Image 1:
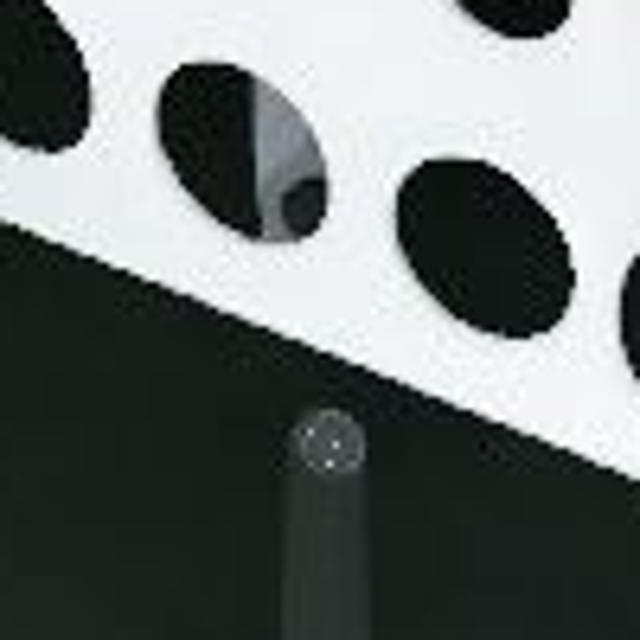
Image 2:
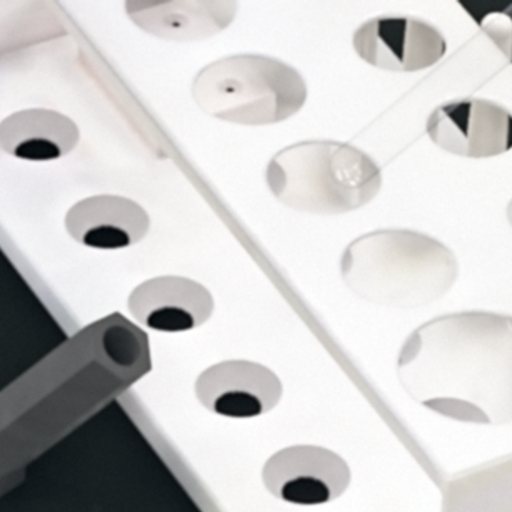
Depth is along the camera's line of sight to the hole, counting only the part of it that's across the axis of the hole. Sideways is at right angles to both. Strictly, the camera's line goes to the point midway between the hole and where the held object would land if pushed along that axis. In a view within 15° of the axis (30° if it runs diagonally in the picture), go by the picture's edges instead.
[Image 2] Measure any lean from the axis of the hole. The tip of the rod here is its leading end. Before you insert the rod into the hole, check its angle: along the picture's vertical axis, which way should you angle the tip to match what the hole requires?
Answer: Up
